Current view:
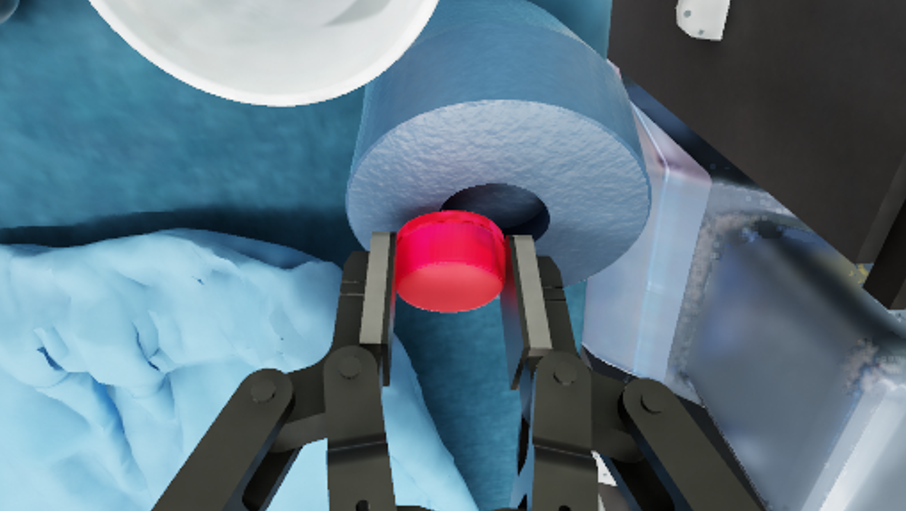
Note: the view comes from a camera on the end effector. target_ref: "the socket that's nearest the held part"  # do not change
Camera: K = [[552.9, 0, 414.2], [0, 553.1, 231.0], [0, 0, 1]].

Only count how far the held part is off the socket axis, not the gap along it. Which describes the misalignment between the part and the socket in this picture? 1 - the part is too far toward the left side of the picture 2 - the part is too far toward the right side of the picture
1
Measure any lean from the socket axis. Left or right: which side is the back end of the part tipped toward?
Right
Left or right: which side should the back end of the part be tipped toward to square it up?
Left
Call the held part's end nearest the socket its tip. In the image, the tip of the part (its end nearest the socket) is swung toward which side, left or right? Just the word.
left
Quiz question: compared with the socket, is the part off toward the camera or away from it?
Away from it
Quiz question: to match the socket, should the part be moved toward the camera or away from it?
Toward it
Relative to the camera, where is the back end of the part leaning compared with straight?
Away from the camera
